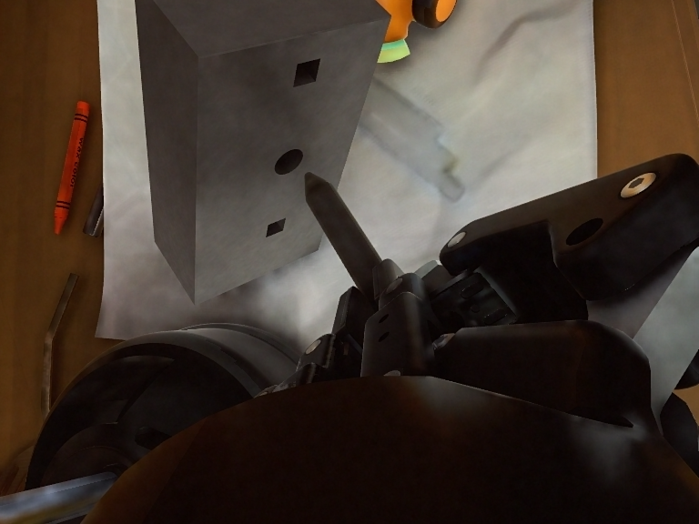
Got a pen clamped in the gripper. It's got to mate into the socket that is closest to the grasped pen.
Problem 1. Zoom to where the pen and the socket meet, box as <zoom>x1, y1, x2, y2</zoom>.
<zoom>240, 140, 410, 310</zoom>
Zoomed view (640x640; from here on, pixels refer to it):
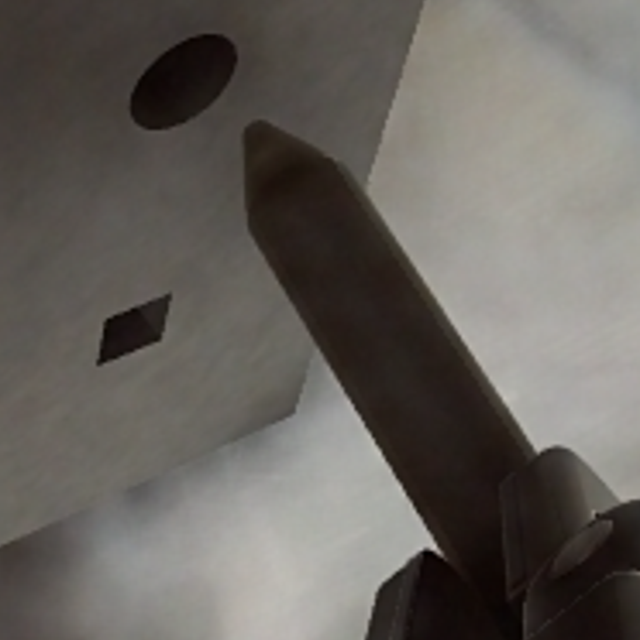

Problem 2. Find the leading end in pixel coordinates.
(254, 129)

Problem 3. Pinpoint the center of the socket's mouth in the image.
(183, 83)

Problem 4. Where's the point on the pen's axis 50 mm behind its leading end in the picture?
(468, 469)

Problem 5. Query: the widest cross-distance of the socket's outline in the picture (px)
127 px

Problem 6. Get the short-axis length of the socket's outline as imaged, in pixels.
70 px

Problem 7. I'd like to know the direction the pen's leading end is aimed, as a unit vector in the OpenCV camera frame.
[-0.43, -0.71, 0.56]

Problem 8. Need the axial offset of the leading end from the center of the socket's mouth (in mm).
8.5 mm

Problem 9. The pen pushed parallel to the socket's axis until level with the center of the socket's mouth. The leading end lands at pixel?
(210, 75)

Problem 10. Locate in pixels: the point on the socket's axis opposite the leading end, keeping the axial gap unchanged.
(228, 137)

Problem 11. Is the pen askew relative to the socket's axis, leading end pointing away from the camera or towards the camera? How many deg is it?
Away, 13°

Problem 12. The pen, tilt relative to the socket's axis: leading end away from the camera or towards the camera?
Away

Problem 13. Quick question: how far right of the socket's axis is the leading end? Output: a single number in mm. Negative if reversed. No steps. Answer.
2.7

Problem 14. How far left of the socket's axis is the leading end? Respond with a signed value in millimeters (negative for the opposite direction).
-2.7

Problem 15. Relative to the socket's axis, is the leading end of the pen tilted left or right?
Right

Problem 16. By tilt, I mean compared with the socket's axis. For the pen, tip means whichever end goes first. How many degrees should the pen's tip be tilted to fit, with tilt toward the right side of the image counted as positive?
-5°

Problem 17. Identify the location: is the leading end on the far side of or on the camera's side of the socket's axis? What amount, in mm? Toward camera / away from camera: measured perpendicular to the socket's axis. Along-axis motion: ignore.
Far side, 2.0 mm

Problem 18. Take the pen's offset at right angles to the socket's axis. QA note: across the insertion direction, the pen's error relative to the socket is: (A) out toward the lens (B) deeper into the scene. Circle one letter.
B
